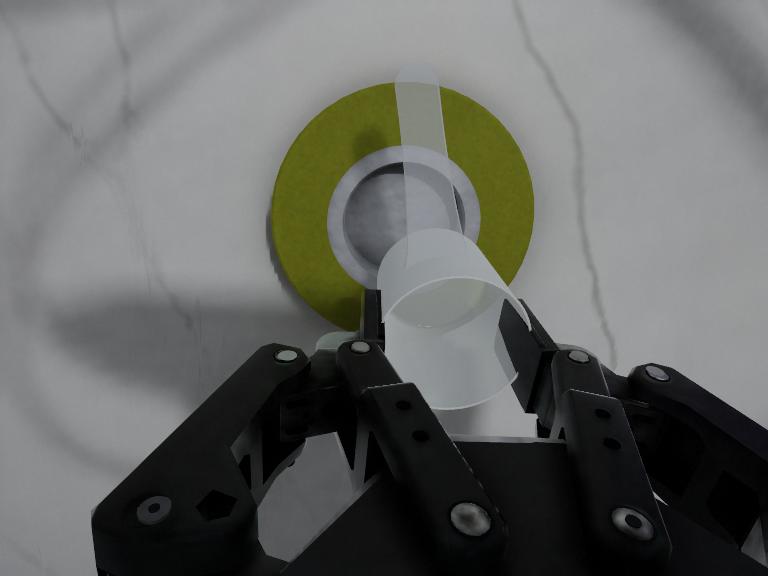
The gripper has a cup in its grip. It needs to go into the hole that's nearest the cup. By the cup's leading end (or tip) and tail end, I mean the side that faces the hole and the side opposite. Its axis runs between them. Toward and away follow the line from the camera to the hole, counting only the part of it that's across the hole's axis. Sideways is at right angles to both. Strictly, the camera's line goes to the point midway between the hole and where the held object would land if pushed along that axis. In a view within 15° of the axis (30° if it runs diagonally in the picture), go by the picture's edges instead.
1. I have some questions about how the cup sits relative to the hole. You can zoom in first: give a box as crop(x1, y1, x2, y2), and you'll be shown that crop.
crop(270, 40, 630, 400)
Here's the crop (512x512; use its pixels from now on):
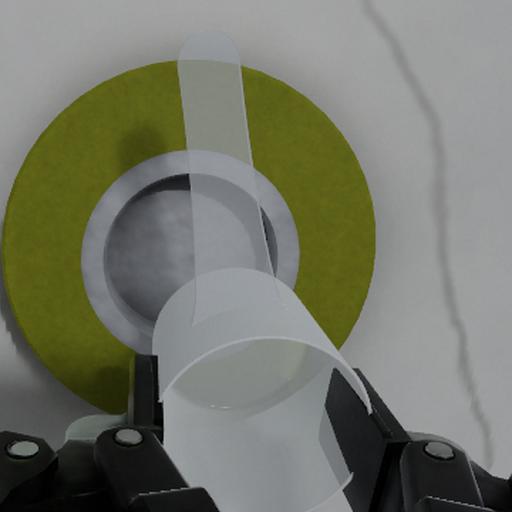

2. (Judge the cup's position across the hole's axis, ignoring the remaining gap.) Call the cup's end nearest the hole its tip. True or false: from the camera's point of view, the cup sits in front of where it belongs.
False

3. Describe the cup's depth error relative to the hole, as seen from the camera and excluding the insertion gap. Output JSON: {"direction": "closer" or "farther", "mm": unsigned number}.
{"direction": "farther", "mm": 21.3}

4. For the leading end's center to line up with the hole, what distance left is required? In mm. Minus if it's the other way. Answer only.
2.4

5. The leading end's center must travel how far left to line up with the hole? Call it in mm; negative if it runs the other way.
2.4

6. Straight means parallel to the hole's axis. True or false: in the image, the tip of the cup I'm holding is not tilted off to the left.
True

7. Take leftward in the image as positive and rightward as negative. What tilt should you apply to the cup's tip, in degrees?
2°

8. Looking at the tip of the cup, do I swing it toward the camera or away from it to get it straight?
Away

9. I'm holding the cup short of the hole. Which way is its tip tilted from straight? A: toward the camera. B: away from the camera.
A
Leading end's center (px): (230, 341)
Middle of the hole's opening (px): (191, 263)
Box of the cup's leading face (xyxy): [152, 266, 308, 408]
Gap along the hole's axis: 12.0 mm
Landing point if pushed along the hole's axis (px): (224, 326)
